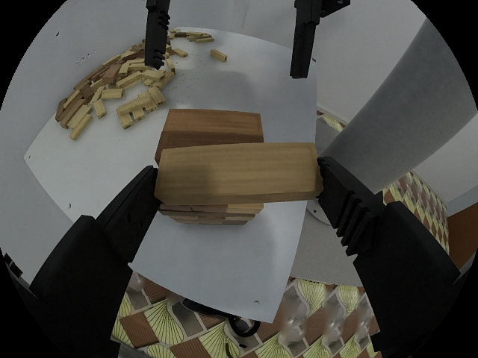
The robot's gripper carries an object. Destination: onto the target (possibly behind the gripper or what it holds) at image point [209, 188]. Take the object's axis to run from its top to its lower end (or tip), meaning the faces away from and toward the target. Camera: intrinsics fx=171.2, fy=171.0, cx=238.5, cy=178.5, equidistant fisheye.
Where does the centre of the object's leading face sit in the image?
(239, 180)

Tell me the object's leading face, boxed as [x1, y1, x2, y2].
[166, 157, 314, 205]

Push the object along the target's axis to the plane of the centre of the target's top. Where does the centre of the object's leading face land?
(232, 200)

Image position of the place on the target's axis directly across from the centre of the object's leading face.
(209, 164)

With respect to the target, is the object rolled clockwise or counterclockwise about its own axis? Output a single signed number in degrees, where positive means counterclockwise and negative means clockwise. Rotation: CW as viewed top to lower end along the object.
1

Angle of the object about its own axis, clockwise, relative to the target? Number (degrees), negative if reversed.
-1

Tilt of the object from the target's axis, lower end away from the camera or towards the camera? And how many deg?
away, 3°

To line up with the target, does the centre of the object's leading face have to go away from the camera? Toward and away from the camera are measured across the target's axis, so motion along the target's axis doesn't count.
yes

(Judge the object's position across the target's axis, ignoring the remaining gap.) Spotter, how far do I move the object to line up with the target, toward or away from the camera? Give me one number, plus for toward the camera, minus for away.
-6 mm

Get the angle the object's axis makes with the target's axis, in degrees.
11°
